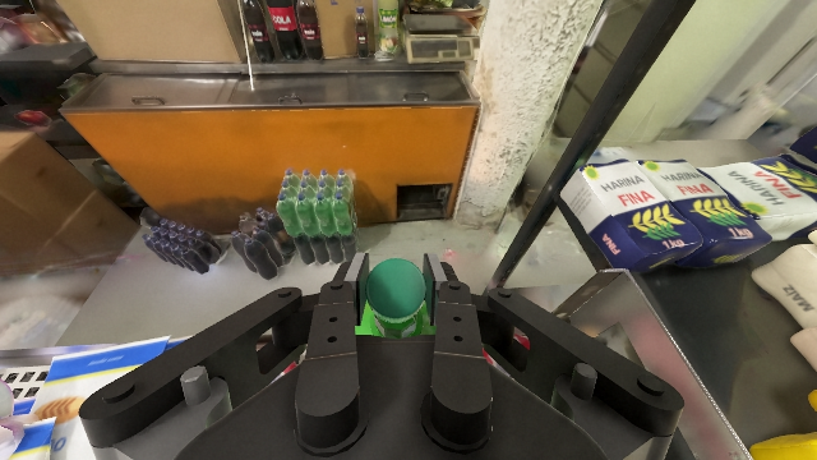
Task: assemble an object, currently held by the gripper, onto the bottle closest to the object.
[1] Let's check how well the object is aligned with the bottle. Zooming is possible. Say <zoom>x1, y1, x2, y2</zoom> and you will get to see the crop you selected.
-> <zoom>370, 250, 500, 380</zoom>
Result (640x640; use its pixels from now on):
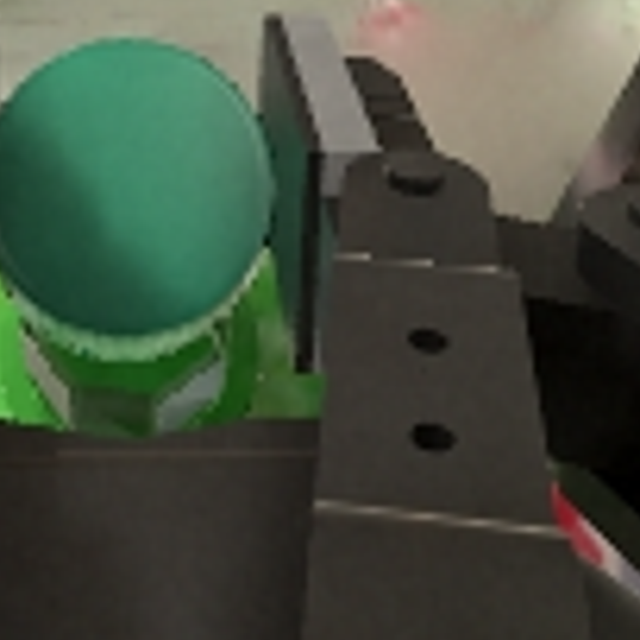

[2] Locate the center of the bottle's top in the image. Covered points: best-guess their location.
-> [130, 297]

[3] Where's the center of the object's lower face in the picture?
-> [126, 210]

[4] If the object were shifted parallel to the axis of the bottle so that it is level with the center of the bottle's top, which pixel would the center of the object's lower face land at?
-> [126, 267]

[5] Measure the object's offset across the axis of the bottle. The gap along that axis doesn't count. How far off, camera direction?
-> 3.7 mm too far from the camera.

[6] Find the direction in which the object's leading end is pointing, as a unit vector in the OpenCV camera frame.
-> [-0.04, 0.39, 0.92]

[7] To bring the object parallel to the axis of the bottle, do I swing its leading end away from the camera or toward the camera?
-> toward

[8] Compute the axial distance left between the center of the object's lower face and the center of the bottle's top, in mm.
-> 14.4 mm
